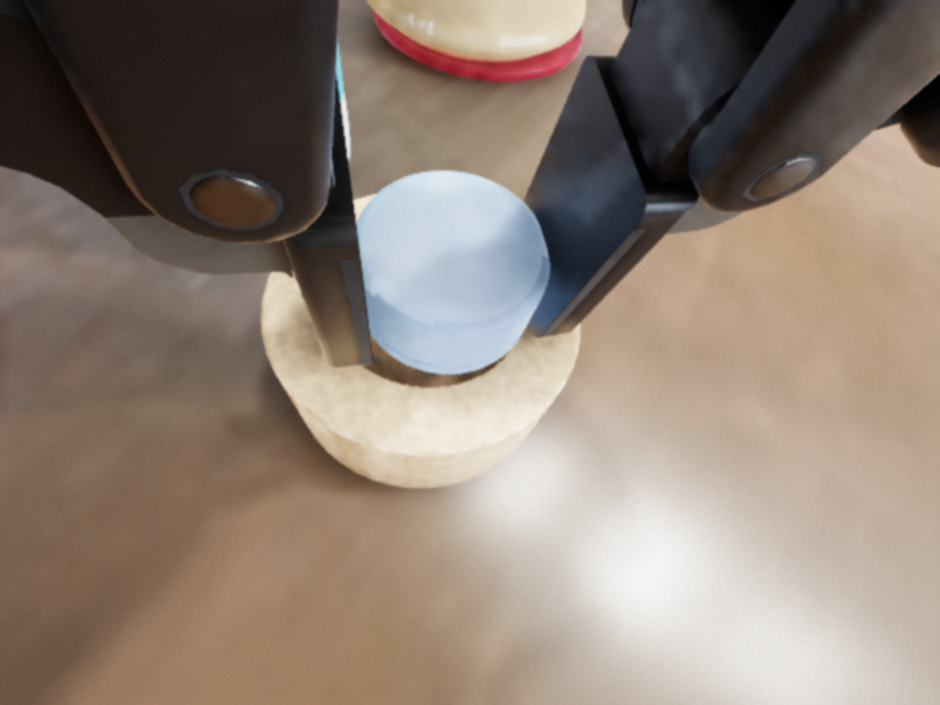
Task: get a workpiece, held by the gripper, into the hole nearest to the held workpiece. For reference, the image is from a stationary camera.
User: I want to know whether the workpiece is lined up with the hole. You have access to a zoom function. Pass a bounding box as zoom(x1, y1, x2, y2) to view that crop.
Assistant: zoom(240, 40, 630, 430)
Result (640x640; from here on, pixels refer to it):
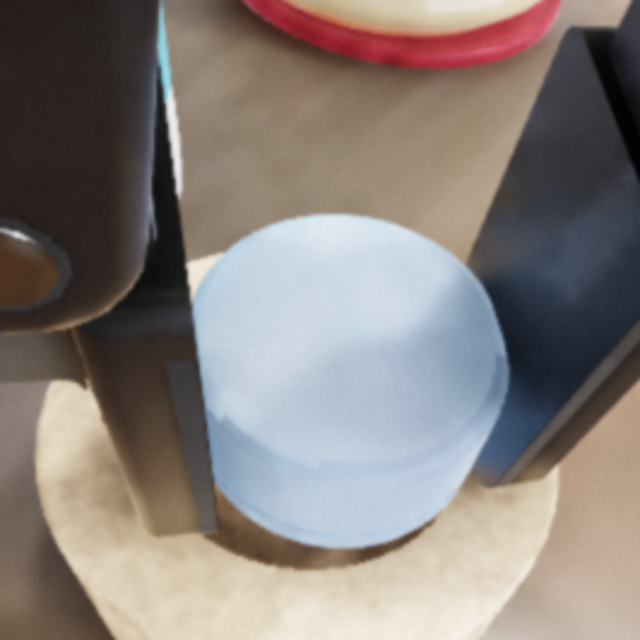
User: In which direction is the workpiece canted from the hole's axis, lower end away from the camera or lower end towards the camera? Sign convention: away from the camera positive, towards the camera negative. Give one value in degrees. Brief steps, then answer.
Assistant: If it were straight, the workpiece would be seen about 36° from end-on
It's seen about 31° from end-on
Its top leans 36 - 31 = 5° towards the camera, so its lower end points away from the camera
Answer: 5
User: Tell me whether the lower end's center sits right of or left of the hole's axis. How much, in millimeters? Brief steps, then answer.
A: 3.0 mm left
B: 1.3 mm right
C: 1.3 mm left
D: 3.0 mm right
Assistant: Lower end at (337, 419), hole at (310, 423)
Gap along the axis ≈ 2.2 mm
Pushed straight in, it lands at (336, 431)
Its miss has a component of 26.8 px right
Scale that way ≈ 8.79 px/mm
Offset = 26.8 / 8.79 = 3.0 mm
Answer: D
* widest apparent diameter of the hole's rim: 323 px
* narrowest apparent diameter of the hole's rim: 262 px
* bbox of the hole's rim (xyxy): [144, 305, 465, 569]
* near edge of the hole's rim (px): (294, 569)
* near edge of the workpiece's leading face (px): (325, 549)
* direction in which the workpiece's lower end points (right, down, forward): [-0.14, 0.39, 0.91]
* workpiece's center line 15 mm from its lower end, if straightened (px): (349, 324)
